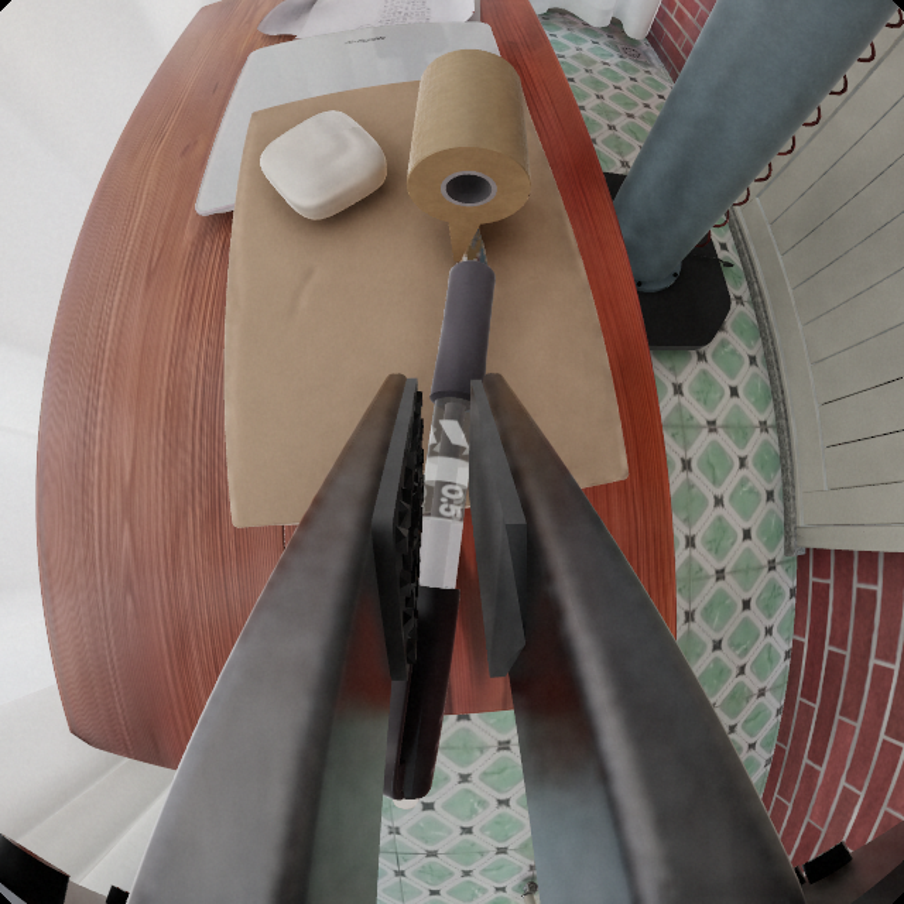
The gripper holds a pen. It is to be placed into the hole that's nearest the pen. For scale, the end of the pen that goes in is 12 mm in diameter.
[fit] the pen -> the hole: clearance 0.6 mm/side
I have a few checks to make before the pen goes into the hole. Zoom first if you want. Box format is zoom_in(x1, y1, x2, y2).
zoom_in(370, 120, 640, 390)
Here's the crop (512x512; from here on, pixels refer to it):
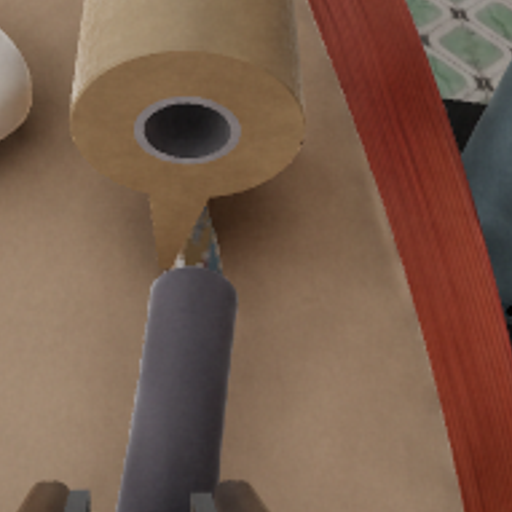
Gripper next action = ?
Swing the pen's tail end 5° right and 7° away from the camera, pivoting on its leading end. Move the pen 3 mm left and 2 mm towards the camera. Then slide it straight in.
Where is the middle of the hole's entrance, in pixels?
[187, 131]
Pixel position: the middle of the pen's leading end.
[206, 207]
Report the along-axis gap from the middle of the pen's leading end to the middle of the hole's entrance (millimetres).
14 mm
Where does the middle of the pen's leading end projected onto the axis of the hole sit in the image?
[185, 199]
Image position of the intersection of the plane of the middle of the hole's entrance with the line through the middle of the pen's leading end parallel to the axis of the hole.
[206, 139]
